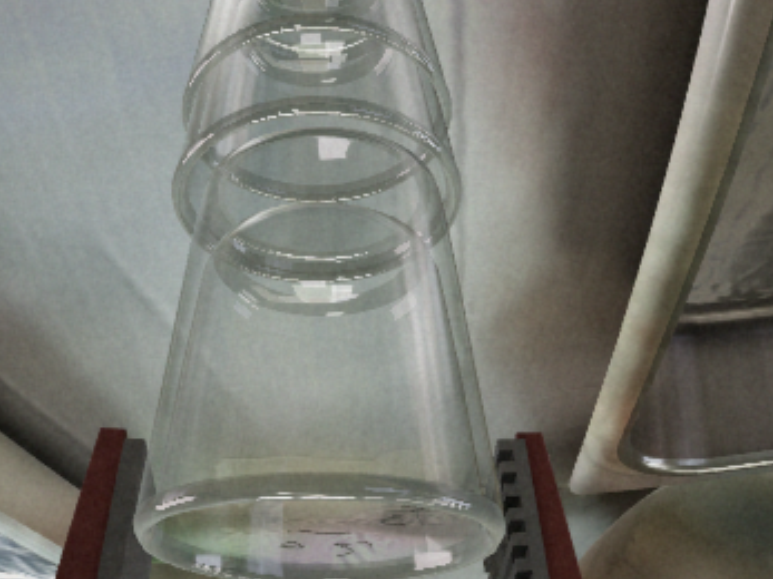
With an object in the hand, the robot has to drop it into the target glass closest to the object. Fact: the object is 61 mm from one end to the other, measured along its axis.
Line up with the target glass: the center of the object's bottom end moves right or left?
left
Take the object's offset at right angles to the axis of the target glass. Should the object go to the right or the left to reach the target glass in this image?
The left
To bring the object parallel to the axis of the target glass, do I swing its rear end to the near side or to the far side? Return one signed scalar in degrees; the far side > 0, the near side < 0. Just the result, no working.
-1
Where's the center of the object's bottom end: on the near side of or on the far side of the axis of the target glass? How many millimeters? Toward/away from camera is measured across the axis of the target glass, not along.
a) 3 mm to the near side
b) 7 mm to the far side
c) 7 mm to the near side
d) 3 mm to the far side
c
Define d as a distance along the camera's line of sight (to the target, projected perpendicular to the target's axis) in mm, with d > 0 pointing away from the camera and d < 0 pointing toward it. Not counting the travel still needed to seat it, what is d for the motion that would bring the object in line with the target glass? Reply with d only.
7
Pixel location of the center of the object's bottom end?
(321, 198)
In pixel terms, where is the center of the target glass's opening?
(316, 207)
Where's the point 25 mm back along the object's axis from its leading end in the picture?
(321, 328)
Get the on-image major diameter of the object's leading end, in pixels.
233
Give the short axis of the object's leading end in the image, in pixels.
140
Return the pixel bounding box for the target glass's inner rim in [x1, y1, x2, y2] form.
[183, 116, 451, 279]
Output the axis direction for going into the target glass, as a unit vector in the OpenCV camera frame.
[0.00, -0.81, 0.59]
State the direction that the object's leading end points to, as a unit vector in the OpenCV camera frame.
[0.01, -0.82, 0.57]
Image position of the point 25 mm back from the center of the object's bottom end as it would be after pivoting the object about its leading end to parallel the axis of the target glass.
(322, 326)
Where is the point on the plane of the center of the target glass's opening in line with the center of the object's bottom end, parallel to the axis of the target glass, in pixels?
(321, 183)
